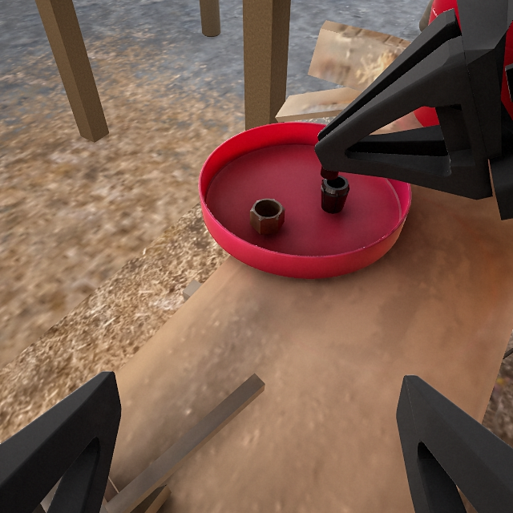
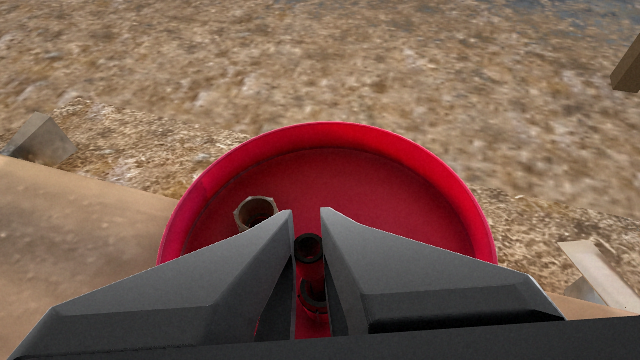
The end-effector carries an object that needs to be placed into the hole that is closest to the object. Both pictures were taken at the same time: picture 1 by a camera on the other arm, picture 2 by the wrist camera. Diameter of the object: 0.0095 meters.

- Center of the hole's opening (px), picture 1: (336, 182)
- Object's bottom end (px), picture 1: (329, 174)
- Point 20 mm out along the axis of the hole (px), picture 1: (341, 151)
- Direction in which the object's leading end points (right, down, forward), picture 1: [-0.06, 0.66, 0.75]
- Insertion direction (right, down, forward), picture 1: [0.00, 0.67, 0.75]
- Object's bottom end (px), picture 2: (311, 266)
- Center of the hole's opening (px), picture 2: (321, 286)
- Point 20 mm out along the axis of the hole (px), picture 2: (318, 259)
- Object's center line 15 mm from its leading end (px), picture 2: (308, 247)
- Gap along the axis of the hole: 6.3 mm
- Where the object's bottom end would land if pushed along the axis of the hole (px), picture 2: (312, 274)
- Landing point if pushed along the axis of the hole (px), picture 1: (327, 183)
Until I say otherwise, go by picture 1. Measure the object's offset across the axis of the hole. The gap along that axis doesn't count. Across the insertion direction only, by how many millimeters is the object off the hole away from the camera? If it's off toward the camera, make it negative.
-2.5 mm
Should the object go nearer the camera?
No
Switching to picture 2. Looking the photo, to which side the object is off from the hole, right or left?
Left
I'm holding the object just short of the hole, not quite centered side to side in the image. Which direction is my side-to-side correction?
Rightward.
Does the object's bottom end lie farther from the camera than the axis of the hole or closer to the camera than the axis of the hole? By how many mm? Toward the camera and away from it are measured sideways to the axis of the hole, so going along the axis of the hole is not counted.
Farther, 4.5 mm
